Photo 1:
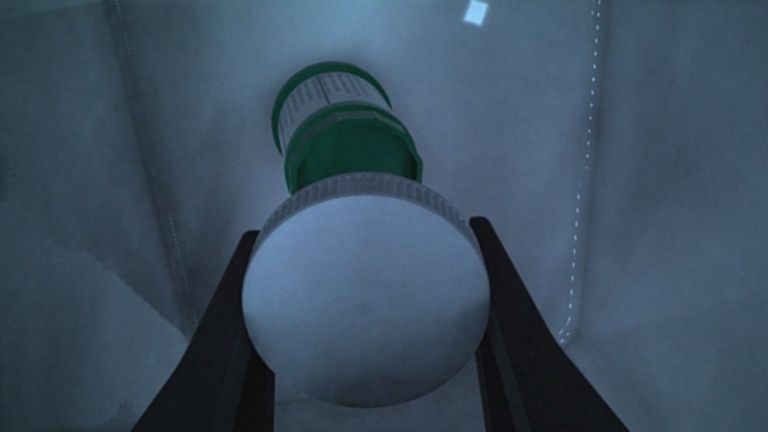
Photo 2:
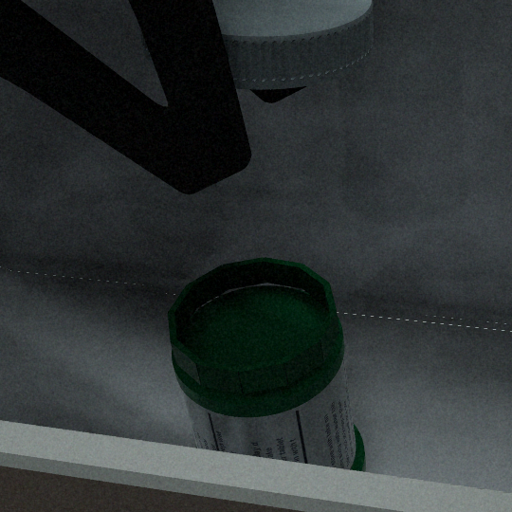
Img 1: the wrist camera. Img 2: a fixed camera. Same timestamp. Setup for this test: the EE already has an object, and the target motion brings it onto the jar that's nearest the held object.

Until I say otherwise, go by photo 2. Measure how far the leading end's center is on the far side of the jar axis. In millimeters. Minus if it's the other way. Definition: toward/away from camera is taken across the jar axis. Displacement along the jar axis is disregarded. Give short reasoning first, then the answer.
Photo 2: leading end at x=258, y=44, jar at x=251, y=311
Photo 1: leading end at x=367, y=282, jar at x=358, y=182
Let g be the gap along the axis, d the offset away from photo 2's camera, and s the offset to the right in photo 2
s ≈ 10.3 mm
In photo 2 it looks 46.8 mm out along the axis: 0.76 g + 0.65 d - 0.02 s = 46.8
In photo 1 it looks -5.4 mm across the axis (right is positive): -0.99 d - 0.15 s = -5.4
Solving: g = 58.5 mm, d = 3.9 mm
=> 3.9

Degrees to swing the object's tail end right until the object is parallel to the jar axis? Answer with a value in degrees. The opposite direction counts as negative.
-8

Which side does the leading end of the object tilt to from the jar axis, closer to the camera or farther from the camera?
Closer
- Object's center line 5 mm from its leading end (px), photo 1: x=366, y=296
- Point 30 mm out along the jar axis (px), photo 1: x=381, y=236
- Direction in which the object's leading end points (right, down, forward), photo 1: [-0.02, -0.40, 0.92]
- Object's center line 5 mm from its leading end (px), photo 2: x=258, y=17
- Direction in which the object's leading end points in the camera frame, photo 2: [-0.05, 0.84, 0.53]
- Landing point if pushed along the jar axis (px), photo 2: x=298, y=290
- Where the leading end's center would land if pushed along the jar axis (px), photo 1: x=324, y=158
